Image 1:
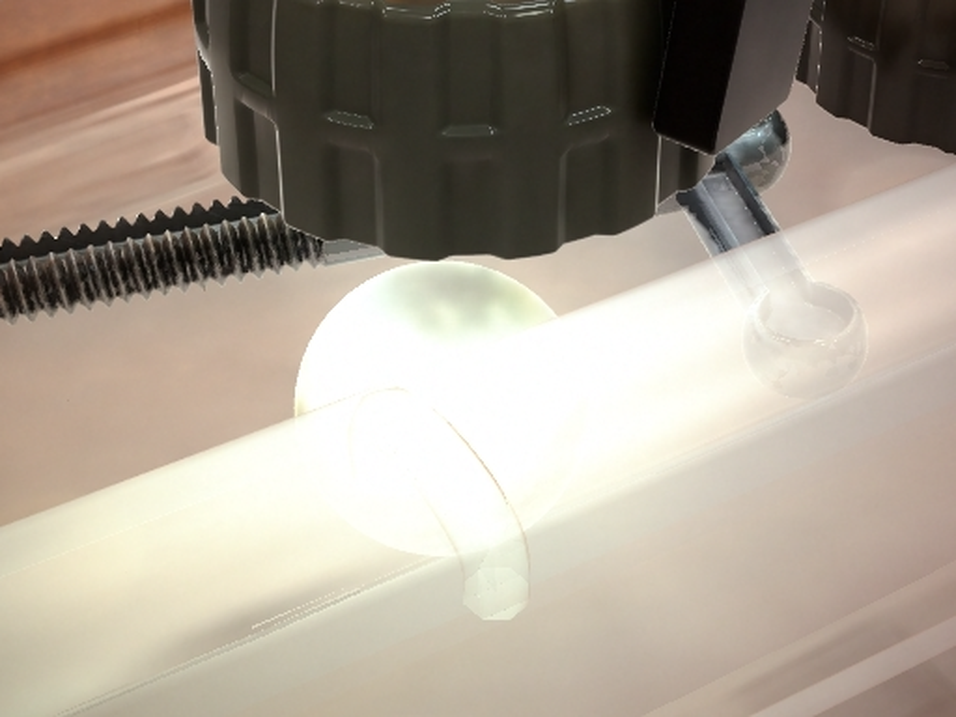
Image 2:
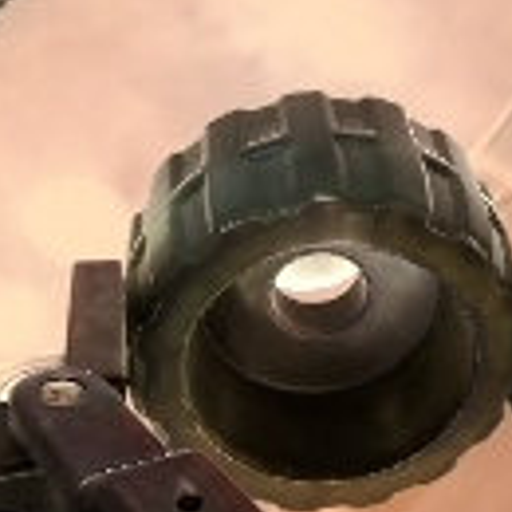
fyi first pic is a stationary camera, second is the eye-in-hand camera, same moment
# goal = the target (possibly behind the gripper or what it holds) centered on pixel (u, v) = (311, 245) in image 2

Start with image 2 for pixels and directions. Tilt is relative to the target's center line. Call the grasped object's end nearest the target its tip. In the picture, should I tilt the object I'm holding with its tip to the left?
Yes
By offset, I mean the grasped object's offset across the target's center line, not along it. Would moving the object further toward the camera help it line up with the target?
No
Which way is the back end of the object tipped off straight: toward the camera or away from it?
The back end is tipped toward the camera.
